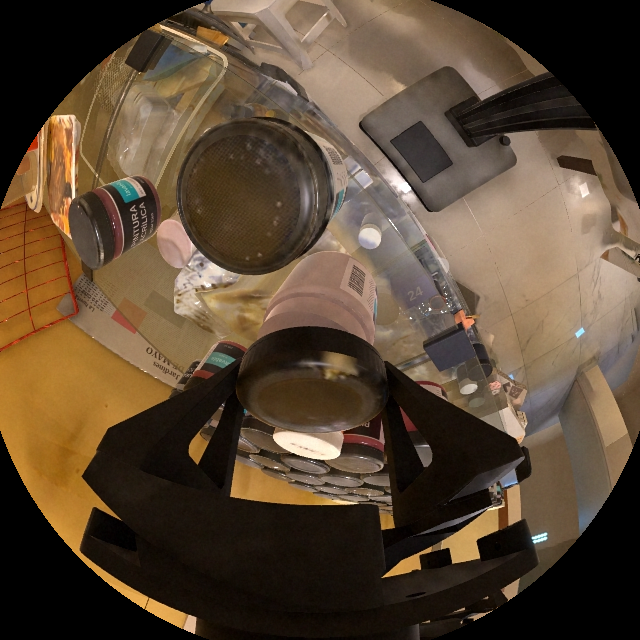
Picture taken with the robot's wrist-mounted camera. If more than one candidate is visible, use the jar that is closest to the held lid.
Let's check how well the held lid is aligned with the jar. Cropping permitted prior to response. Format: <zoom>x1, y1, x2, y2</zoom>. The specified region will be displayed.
<zoom>240, 220, 500, 480</zoom>
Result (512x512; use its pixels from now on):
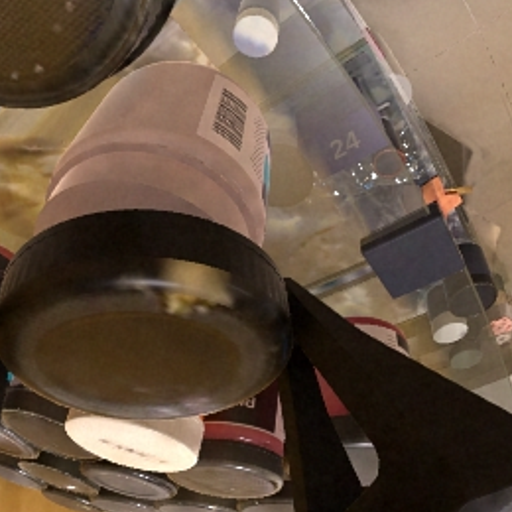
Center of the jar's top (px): x=134, y=269
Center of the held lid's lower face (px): x=143, y=315
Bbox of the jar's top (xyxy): [34, 180, 244, 334]
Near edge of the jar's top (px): x=161, y=187
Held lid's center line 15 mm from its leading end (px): x=141, y=369
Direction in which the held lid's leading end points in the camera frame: [0.01, -0.65, 0.76]
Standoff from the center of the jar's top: 18 mm
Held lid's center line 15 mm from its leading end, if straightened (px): x=126, y=367
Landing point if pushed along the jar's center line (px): x=160, y=261

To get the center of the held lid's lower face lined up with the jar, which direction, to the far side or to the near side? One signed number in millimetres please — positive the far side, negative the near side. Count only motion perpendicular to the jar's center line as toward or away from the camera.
7

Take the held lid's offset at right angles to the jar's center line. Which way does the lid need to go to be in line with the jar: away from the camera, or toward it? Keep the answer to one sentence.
It needs to go away from the camera.
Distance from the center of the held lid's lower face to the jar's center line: 9 mm
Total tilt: 13°
